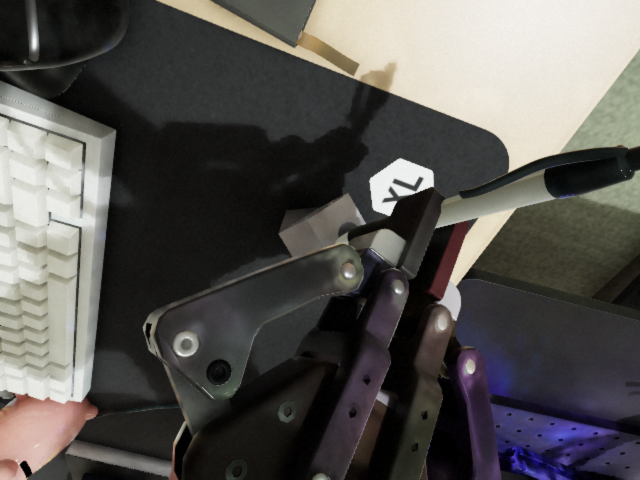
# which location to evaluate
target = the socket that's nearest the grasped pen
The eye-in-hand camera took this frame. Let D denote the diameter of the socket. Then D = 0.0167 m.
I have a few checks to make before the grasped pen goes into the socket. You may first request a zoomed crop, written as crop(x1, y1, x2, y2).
crop(280, 190, 380, 290)
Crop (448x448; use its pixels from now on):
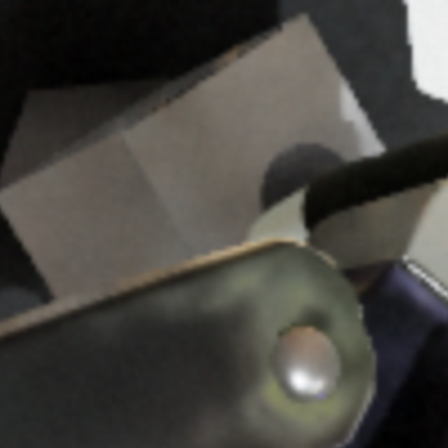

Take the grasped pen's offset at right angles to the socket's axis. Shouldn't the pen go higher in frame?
Yes

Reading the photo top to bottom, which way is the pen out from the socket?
Toward the bottom

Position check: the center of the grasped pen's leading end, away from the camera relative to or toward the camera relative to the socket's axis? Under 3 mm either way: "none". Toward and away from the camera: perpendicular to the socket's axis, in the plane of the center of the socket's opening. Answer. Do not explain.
Toward

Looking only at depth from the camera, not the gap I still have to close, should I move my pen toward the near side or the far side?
Toward the far side.
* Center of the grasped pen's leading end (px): (260, 237)
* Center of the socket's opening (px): (314, 205)
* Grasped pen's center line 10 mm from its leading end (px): (304, 224)
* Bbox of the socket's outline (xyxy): [260, 142, 366, 268]
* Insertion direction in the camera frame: [-0.51, 0.19, 0.84]
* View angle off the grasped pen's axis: 34°
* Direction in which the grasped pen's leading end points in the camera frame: [-0.49, 0.16, 0.85]
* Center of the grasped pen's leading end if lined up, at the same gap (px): (323, 202)
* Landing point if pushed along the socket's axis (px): (251, 240)
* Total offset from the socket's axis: 11.4 mm
